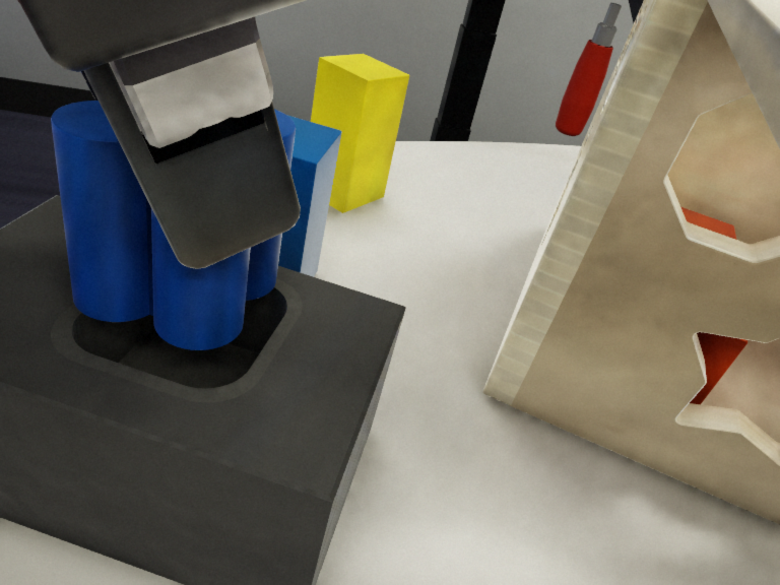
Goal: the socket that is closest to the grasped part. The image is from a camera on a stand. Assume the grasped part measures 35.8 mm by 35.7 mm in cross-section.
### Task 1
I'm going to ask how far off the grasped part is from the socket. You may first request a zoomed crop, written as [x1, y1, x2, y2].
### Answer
[0, 110, 450, 560]
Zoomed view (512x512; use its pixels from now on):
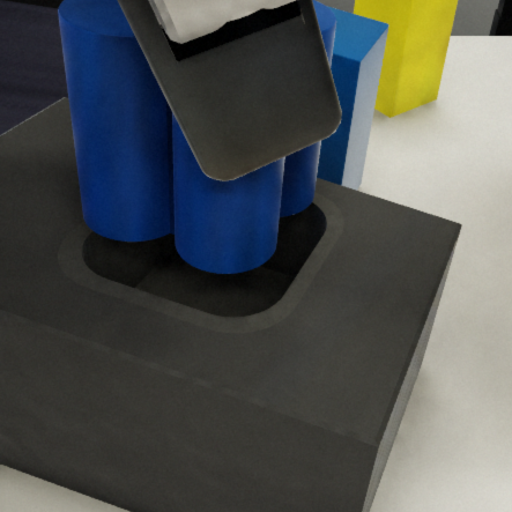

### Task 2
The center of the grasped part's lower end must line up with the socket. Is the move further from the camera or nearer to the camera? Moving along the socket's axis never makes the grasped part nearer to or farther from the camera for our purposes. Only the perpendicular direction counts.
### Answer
Nearer

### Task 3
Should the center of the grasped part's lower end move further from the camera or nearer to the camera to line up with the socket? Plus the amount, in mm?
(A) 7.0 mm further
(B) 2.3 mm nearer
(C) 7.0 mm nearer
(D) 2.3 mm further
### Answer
C

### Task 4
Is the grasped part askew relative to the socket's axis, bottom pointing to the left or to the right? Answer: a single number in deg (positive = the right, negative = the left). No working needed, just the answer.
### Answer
0

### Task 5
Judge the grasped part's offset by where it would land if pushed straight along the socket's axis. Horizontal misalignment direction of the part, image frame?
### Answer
left

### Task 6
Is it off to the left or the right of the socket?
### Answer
left

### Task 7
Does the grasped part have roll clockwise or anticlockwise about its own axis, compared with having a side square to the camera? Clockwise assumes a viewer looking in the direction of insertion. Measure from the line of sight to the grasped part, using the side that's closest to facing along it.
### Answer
Clockwise

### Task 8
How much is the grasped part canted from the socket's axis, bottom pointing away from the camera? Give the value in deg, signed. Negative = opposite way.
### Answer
0

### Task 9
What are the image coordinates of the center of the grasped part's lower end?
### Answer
(207, 201)

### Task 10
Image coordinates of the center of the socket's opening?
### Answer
(213, 233)

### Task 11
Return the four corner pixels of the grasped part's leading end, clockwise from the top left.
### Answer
(60, 224), (173, 133), (326, 183), (249, 288)

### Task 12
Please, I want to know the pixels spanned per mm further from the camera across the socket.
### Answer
3.4

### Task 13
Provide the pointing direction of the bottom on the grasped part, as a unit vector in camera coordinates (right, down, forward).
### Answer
[-0.21, 0.79, 0.58]

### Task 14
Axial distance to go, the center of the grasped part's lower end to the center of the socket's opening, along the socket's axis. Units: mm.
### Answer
2.1 mm

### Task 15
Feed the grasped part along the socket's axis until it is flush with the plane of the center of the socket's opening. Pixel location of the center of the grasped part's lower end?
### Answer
(207, 210)
